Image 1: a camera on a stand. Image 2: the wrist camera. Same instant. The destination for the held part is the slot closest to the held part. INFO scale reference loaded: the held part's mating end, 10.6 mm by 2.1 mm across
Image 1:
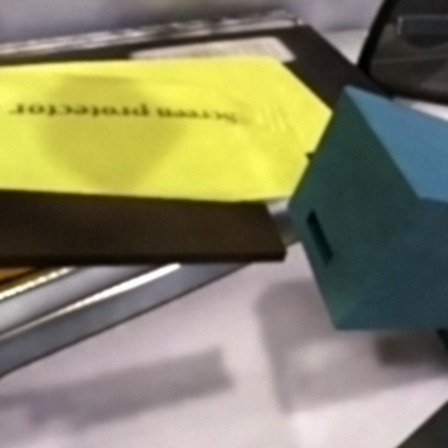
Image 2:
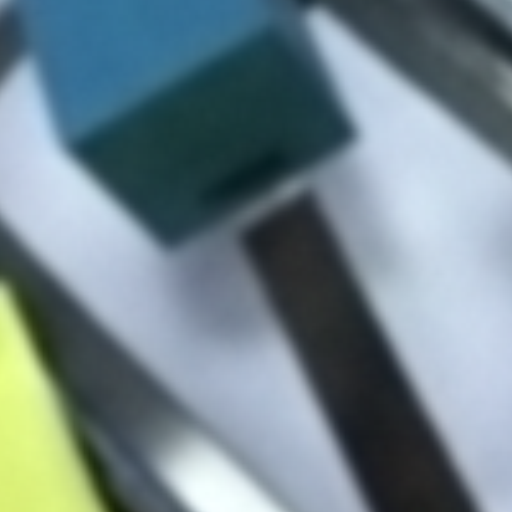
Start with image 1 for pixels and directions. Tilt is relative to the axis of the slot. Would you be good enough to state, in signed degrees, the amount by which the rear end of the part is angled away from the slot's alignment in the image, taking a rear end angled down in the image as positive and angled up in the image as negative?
+5.6°
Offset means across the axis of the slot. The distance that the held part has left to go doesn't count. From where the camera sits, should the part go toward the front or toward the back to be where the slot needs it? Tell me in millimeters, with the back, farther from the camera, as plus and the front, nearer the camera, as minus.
+3.8 mm
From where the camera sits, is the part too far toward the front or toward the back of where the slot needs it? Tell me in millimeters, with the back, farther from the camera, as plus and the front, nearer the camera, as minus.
-3.8 mm
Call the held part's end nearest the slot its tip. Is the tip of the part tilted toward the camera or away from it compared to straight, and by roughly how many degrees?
Toward the camera, 1.7°
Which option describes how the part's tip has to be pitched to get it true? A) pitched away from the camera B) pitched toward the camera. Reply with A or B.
A
